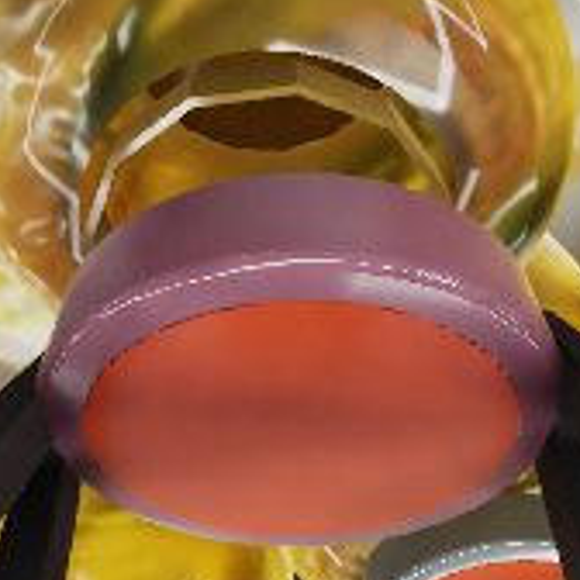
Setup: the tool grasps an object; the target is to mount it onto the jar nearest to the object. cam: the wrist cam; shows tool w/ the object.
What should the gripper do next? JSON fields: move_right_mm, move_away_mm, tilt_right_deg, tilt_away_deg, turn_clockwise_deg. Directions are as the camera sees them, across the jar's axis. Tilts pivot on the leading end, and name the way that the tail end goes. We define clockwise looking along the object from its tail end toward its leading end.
{"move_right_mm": -3.4, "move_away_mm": -7.5, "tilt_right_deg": 1, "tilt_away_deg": -10, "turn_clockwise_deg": 0}

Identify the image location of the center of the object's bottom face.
x=297, y=354

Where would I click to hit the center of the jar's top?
x=271, y=258

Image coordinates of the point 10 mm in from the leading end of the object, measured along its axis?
x=299, y=411

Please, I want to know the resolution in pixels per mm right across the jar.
5.9

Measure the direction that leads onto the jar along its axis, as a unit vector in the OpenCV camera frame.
[-0.01, -0.53, 0.85]

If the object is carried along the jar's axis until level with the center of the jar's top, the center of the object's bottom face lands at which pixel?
x=293, y=292
